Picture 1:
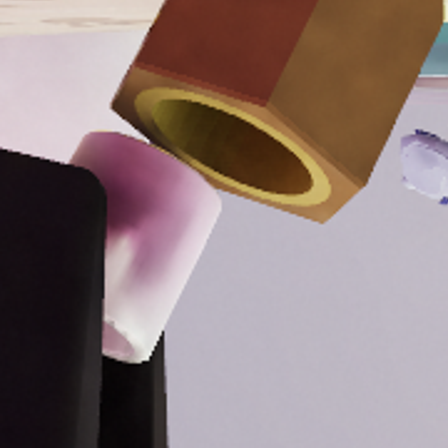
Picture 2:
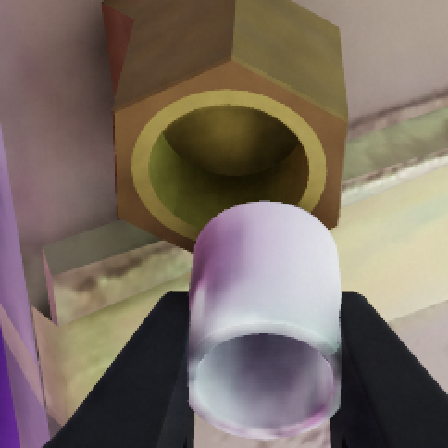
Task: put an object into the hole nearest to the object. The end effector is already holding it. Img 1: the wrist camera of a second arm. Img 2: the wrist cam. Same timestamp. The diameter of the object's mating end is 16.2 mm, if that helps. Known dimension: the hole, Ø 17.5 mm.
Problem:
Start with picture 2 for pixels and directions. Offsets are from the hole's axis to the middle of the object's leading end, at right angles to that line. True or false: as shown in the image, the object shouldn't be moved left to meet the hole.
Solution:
False

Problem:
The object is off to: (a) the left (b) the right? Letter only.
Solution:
b

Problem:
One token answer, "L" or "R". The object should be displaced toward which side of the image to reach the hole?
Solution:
L

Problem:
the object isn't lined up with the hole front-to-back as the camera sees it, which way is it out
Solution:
back, away from the camera
